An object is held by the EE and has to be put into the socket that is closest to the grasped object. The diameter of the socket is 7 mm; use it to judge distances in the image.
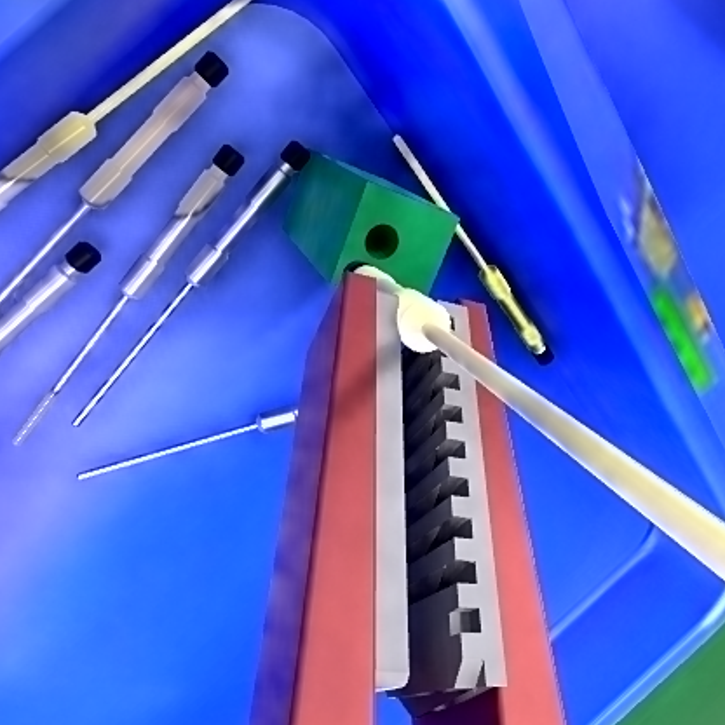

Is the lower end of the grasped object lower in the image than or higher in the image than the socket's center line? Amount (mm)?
3.1 mm lower
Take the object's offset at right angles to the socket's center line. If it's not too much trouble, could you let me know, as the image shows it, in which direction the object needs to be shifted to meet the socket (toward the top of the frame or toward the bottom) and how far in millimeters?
Toward the top of the frame, 3.1 mm
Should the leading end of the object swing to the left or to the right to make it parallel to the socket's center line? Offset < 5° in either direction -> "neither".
left
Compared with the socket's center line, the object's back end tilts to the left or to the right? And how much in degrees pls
7° left
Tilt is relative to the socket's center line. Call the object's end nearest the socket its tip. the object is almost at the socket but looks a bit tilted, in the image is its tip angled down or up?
its tip is angled down.
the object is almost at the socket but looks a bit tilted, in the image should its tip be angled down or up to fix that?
its tip should be angled up.
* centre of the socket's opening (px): (382, 241)
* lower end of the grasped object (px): (357, 276)
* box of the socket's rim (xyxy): [364, 224, 398, 259]
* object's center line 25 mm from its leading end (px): (390, 300)
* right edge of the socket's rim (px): (398, 239)
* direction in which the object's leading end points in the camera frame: [-0.28, -0.26, 0.92]
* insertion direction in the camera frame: [-0.40, -0.42, 0.81]
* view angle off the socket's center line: 26°
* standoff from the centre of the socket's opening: 8.6 mm
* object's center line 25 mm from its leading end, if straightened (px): (412, 330)
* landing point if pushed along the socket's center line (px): (343, 262)
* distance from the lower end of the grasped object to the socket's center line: 8.6 mm
